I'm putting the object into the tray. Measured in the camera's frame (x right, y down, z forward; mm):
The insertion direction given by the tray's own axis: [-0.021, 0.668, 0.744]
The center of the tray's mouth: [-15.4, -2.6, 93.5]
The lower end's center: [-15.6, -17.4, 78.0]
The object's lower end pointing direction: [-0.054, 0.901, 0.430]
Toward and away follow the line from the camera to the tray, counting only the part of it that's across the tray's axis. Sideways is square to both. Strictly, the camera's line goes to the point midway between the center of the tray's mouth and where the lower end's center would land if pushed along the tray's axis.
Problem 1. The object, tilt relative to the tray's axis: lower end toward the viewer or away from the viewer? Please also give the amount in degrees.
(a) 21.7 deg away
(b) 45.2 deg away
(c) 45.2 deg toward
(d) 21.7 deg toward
d
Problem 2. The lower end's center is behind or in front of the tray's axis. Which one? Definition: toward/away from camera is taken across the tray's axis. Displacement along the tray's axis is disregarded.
Behind
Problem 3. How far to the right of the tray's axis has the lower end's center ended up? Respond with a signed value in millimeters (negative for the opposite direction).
-0.5
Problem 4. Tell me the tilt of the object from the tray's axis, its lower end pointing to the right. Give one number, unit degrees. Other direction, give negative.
-6.6
